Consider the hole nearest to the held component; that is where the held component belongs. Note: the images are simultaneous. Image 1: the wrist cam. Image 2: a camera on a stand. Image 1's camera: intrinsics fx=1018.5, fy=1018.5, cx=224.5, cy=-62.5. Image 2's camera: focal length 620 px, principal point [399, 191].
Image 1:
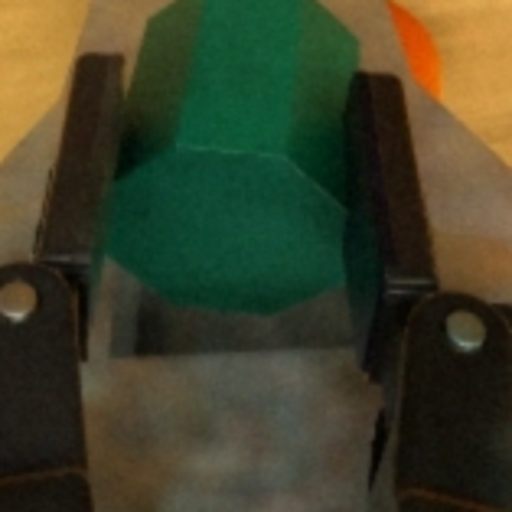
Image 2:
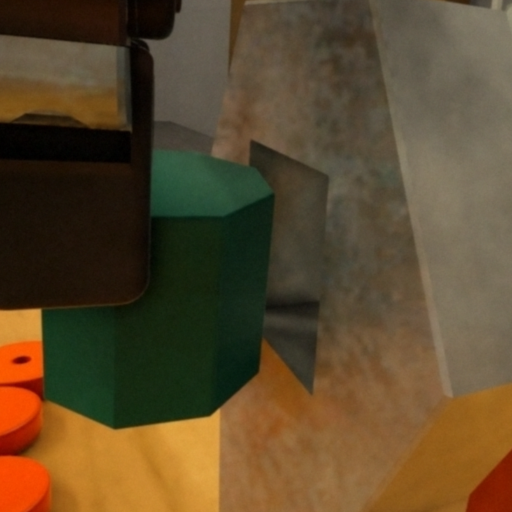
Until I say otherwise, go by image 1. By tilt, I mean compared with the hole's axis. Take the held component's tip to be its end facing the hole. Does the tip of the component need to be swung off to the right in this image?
Yes.

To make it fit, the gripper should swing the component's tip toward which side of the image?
Right

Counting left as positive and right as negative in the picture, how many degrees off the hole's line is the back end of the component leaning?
-7°

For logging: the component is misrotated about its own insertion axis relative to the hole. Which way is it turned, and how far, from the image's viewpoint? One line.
clockwise 6 degrees

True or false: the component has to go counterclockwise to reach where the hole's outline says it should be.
True.

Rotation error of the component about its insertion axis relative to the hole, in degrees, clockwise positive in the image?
+6

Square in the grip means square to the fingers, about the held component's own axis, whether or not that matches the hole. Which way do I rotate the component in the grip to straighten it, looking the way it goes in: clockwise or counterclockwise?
counterclockwise

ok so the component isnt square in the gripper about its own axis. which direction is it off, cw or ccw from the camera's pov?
cw

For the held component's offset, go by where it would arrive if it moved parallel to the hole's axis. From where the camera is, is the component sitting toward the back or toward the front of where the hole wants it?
back
